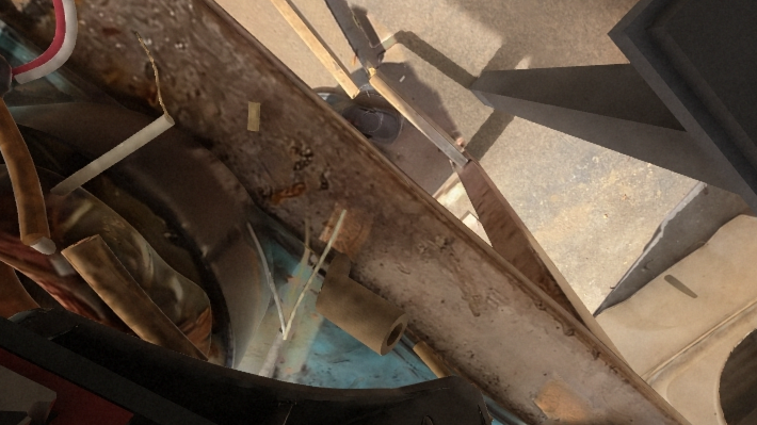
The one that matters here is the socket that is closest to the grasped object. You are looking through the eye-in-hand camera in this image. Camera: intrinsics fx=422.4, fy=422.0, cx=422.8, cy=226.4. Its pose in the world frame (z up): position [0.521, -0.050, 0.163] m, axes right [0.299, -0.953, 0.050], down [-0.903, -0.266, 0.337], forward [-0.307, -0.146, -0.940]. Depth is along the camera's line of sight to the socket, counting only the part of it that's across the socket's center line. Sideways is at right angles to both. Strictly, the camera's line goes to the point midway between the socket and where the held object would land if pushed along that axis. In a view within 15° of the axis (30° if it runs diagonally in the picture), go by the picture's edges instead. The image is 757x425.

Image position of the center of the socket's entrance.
(394, 334)
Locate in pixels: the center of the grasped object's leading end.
(417, 345)
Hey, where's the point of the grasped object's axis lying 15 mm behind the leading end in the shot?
(445, 376)
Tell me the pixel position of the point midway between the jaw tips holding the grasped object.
(439, 381)
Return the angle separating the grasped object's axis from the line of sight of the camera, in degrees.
75 deg
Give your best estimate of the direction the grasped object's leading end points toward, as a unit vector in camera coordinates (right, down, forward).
[-0.66, -0.61, 0.43]
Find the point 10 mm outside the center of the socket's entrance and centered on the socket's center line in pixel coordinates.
(417, 349)
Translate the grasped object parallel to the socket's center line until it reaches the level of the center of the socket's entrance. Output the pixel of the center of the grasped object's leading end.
(402, 335)
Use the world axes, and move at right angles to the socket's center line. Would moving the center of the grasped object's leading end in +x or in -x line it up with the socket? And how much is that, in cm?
+x, 0.37 cm
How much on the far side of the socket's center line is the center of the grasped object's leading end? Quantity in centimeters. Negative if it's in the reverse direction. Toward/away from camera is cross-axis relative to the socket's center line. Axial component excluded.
0.83
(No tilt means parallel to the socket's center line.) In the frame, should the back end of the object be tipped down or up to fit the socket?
up
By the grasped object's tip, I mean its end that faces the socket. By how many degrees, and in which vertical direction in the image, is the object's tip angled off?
15° up
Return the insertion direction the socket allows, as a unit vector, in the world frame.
[0.03, 0.85, -0.53]
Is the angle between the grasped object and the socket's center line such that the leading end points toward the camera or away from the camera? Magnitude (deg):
Away, 2 deg
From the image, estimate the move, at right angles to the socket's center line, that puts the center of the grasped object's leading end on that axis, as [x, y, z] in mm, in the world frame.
[3.7, 3.8, 6.4]
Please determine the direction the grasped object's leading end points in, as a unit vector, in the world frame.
[0.22, 0.73, -0.65]
